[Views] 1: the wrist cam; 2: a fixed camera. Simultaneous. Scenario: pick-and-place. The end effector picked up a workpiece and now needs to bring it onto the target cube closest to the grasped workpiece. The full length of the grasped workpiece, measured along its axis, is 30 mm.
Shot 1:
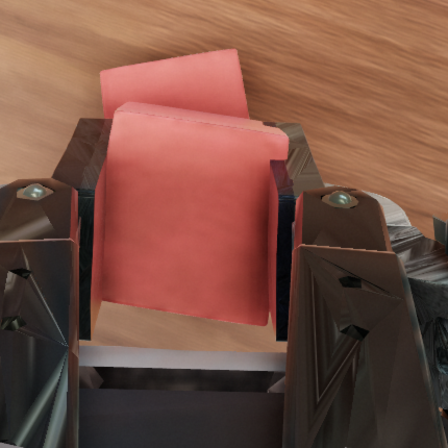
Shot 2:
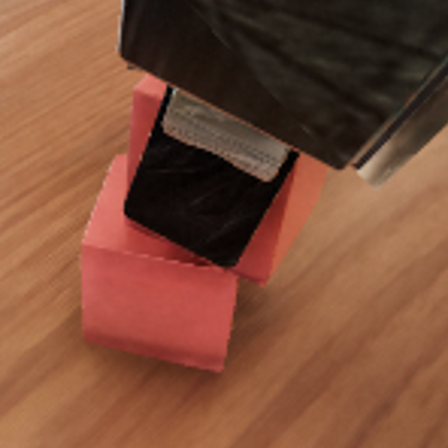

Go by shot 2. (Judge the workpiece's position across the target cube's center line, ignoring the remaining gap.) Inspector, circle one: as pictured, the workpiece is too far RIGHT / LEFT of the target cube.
Right
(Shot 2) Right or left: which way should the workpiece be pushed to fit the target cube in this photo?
It should be pushed to the left.
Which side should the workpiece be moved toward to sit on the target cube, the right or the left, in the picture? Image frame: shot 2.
left
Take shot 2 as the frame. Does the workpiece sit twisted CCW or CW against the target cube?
It sits twisted 18° CW.
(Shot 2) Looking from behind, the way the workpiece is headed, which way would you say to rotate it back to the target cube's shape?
Counterclockwise.
